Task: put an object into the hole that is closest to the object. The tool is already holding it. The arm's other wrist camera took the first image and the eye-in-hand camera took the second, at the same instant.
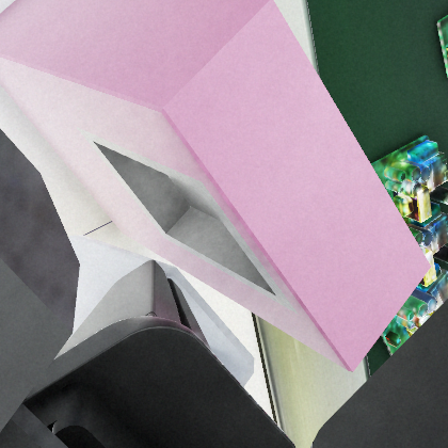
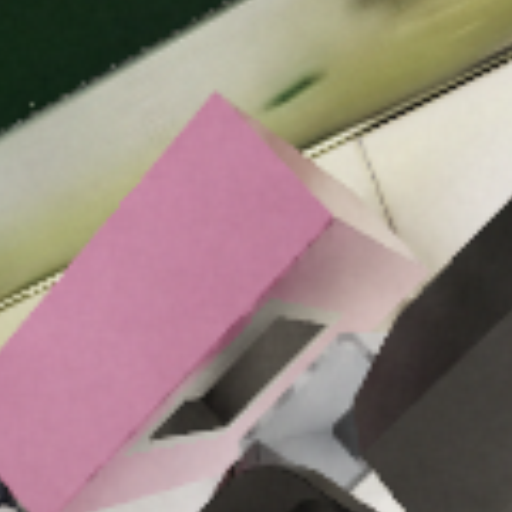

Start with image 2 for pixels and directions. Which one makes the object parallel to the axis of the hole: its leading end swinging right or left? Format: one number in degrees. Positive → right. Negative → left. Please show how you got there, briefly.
Leading end at (333, 383)
10 mm back along its center line: (362, 416)
If it were straight, that would be at (363, 416)
The difference has a component of 1.2 px left
At about 4.58 px/mm, that's 1.2 / 4.58 = 0.3 mm
Its rear end leans asin(0.3 / 10) = 2° that way, so its leading end points right
So: -2
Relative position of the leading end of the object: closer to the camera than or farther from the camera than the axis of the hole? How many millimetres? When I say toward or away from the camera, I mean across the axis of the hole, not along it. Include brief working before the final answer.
Image 2: leading end at (333, 383), hole at (243, 378)
Image 1: leading end at (162, 292), hole at (179, 214)
Let g be the gap along the axis, d the offset away from image 2's camera, and s the offset to the right in image 2
s ≈ 14.1 mm
In image 2 it looks 14.2 mm out along the axis: 0.97 g + 0.22 d - 0.01 s = 14.2
In image 1 it looks 9.8 mm across the axis (right is positive): -0.75 d + 0.66 s = 9.8
Solving: g = 14.9 mm, d = -0.7 mm
So: Closer, 0.7 mm
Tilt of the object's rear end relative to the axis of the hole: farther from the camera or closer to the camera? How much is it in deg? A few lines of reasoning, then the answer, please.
If it were straight, the object would be seen about 81° from end-on
It's seen about 76° from end-on
Its rear end leans 81 - 76 = 5° closer to the camera, so its leading end points farther from the camera
So: Closer, 5°
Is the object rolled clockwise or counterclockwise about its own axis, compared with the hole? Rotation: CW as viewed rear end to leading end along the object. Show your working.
Across its leading end, its midline runs from (283, 434) to (387, 327)
Matched to the hole, that would run from (279, 435) to (390, 328)
So it's rolled about 7° counterclockwise
So: Counterclockwise
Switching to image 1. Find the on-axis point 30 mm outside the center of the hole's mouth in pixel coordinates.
(92, 308)
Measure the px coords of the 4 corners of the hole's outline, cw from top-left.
(92, 140), (197, 188), (277, 296), (166, 233)
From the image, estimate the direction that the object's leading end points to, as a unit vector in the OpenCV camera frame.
[0.61, -0.65, 0.45]
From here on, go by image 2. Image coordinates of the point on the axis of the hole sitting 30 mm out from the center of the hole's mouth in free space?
(331, 476)
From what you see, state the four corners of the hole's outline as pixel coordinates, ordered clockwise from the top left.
(266, 314), (328, 324), (226, 427), (145, 441)
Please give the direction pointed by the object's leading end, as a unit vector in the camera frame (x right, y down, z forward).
[-0.61, -0.76, 0.21]
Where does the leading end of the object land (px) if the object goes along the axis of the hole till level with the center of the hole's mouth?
(289, 335)
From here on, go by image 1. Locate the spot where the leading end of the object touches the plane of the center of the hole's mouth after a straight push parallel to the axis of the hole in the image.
(201, 247)
